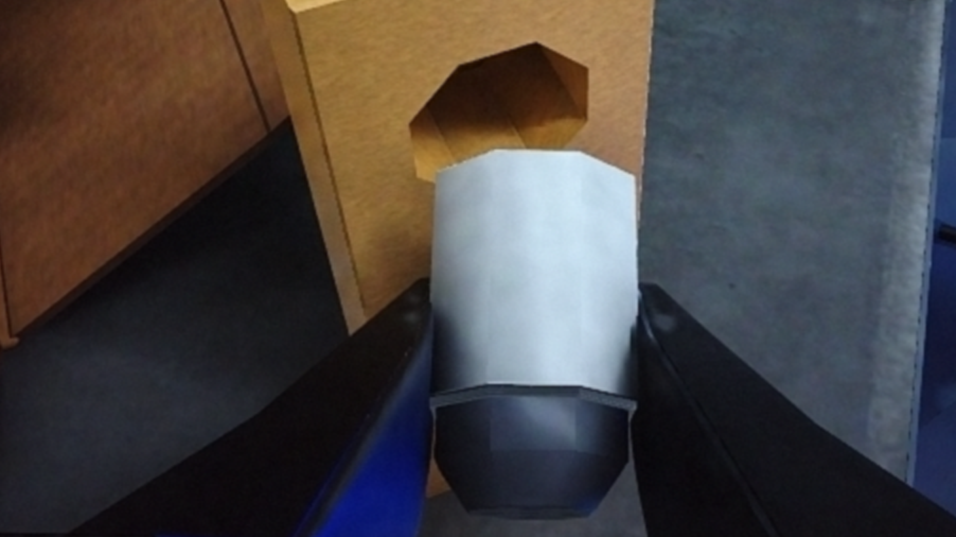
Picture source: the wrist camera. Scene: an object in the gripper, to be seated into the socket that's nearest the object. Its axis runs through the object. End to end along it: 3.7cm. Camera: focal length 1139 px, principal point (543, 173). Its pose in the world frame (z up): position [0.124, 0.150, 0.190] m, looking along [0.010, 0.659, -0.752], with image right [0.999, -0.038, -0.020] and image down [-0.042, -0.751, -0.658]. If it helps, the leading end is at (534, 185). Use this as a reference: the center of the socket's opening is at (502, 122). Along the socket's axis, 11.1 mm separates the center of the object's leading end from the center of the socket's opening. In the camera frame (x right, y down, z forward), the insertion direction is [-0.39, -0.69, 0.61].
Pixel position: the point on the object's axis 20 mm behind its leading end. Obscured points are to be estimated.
(532, 354)
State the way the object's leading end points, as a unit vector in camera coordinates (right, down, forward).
[0.01, -0.92, 0.38]
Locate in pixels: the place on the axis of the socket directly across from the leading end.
(537, 185)
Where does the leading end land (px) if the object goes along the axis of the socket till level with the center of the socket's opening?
(499, 122)
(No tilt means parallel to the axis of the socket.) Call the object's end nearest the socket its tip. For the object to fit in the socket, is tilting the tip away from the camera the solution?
Yes
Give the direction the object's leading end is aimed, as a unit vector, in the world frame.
[0.05, 0.95, 0.32]
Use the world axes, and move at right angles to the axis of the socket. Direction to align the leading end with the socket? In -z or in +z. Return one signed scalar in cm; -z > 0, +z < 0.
+0.02
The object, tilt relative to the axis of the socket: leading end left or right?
right
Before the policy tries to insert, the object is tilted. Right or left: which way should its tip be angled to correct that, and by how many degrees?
Left, 28 degrees
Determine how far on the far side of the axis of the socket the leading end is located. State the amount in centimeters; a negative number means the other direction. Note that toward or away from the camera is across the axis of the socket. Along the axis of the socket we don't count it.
-0.03
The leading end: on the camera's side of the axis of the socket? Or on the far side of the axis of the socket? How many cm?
0.03 cm to the camera's side
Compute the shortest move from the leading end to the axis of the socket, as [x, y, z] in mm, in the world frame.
[0.3, 0.1, -0.2]
